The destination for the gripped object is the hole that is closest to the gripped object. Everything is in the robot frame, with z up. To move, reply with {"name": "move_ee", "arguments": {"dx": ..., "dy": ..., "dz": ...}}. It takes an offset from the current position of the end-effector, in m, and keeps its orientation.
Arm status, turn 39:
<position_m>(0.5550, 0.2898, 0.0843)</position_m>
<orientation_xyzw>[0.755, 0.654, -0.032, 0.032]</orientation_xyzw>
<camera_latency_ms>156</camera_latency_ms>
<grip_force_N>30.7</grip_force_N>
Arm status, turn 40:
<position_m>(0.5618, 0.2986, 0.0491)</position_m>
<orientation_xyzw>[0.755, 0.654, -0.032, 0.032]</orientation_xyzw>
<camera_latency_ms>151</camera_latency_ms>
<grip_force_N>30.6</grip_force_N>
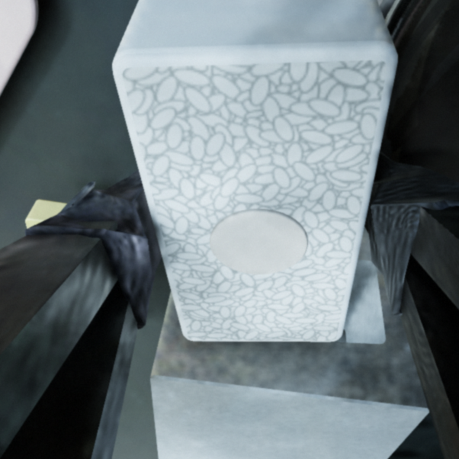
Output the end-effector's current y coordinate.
0.2986 m
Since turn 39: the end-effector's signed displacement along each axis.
(0.0068, 0.0088, -0.0352)
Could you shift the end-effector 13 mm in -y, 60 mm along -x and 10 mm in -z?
{"name": "move_ee", "arguments": {"dx": -0.0600, "dy": -0.0130, "dz": -0.0100}}
